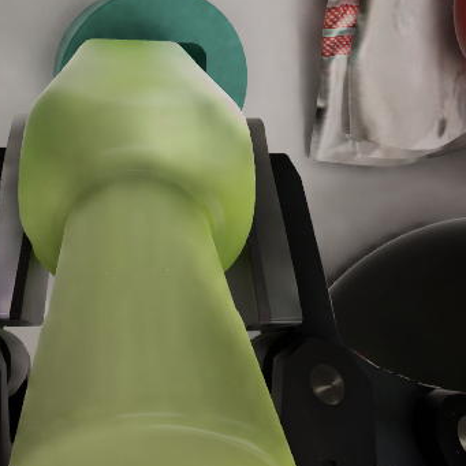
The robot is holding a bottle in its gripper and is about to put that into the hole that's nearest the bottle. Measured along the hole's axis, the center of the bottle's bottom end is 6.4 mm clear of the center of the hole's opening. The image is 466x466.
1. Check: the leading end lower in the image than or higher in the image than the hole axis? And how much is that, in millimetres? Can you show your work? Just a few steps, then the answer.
Leading end at (130, 90), hole at (156, 92)
Gap along the axis ≈ 6.4 mm
Pushed straight in, it lands at (126, 87)
Its miss has a component of 6.4 px toward the top of the picture
Scale that way ≈ 2.56 px/mm
Offset = 6.4 / 2.56 = 2.5 mm
=> 2.5 mm higher
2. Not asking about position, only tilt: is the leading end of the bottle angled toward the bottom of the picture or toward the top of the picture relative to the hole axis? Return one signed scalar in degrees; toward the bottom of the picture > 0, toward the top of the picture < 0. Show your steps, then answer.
Leading end at (130, 90)
50 mm back along its center line: (134, 144)
If it were straight, that would be at (177, 133)
The difference has a component of 10.0 px toward the bottom of the picture
At about 3.89 px/mm, that's 10.0 / 3.89 = 2.6 mm
Its tail end leans asin(2.6 / 50) = 3° that way, so its leading end points toward the top of the picture
=> -3
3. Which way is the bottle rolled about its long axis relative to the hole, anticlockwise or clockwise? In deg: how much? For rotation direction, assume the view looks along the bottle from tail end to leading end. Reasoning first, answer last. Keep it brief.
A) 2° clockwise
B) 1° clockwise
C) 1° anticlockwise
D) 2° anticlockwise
Across its leading end, its midline runs from (77, 89) to (184, 92)
Matched to the hole, that would run from (77, 90) to (184, 90)
So it's rolled about 2° clockwise
=> A
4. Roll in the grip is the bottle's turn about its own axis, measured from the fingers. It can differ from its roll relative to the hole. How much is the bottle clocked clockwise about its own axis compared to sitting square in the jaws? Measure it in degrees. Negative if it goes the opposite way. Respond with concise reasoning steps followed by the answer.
Across its leading end, its midline runs from (77, 89) to (184, 92)
Square in the fingers, that would run from (77, 89) to (184, 92)
So it's rolled about 0°
=> 0
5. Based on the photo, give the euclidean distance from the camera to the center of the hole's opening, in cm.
14.9 cm
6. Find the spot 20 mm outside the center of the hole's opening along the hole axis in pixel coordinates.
(174, 104)
